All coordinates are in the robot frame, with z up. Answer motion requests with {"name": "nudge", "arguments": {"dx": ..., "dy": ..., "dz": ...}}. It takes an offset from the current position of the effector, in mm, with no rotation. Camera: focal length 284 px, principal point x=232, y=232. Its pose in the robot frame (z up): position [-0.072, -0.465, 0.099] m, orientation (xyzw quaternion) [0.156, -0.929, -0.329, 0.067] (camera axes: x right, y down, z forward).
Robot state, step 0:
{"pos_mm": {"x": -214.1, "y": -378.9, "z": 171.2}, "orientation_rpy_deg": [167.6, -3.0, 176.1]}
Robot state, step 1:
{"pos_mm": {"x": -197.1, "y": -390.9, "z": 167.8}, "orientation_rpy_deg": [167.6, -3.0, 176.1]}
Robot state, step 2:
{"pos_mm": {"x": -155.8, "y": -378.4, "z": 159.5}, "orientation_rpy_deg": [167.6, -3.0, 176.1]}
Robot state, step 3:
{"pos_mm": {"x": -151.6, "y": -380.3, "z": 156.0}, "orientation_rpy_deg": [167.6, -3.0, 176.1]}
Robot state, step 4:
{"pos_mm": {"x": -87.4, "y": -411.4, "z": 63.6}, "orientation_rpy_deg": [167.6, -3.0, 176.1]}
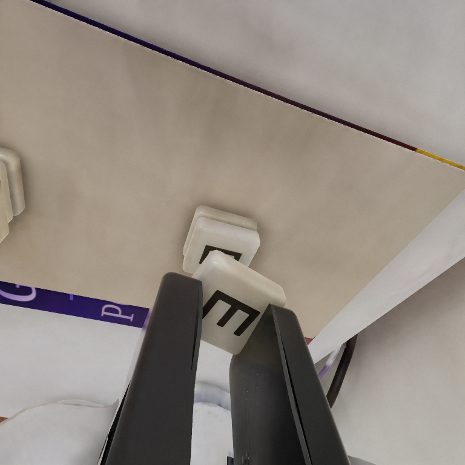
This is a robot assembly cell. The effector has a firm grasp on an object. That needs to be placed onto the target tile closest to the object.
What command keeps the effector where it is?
{"name": "nudge", "arguments": {"dx": 0.0, "dy": 0.0, "dz": 0.0}}

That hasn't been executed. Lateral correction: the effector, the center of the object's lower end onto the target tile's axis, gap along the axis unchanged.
{"name": "nudge", "arguments": {"dx": -0.9, "dy": 7.8, "dz": 0.0}}
